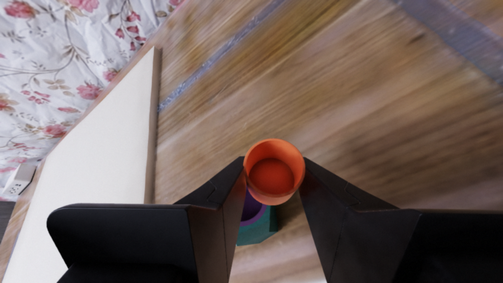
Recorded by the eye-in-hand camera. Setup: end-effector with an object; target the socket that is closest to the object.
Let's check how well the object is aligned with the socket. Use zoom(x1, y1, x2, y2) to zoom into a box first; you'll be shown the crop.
zoom(180, 120, 340, 280)
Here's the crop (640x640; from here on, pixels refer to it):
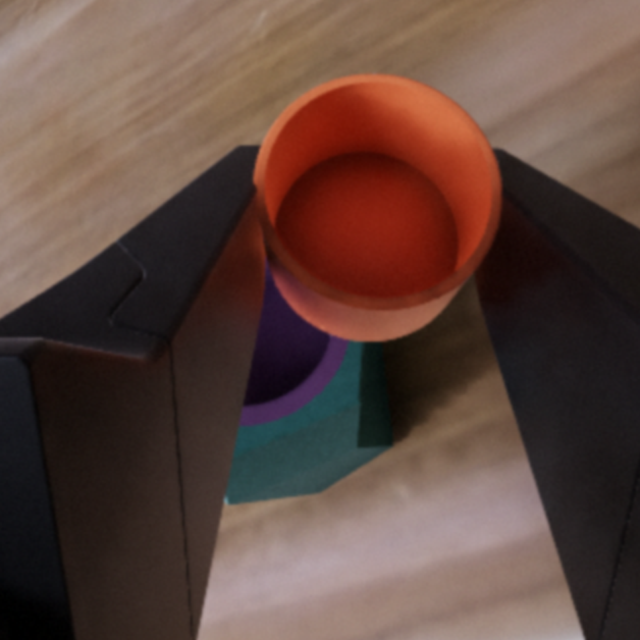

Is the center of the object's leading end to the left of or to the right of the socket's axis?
right

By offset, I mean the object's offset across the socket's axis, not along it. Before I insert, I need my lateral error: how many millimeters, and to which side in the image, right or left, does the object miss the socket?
19.9 mm, right

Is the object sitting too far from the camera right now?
No

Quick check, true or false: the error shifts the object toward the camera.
True

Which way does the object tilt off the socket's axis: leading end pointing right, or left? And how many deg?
0°

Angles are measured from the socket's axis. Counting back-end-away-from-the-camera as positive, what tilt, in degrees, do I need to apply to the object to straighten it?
17 degrees

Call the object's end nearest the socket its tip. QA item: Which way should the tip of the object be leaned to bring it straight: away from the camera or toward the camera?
The tip should be leaned 17° toward the camera.
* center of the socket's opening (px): [243, 317]
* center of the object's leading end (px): [364, 240]
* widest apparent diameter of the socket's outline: 179 px
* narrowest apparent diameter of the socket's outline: 163 px
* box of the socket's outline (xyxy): [155, 241, 332, 406]
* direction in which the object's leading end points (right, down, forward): [0.03, 0.44, 0.90]
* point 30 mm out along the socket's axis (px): [229, 224]
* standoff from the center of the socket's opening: 34.1 mm
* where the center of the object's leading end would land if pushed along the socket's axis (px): [357, 346]
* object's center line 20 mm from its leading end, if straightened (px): [370, 154]
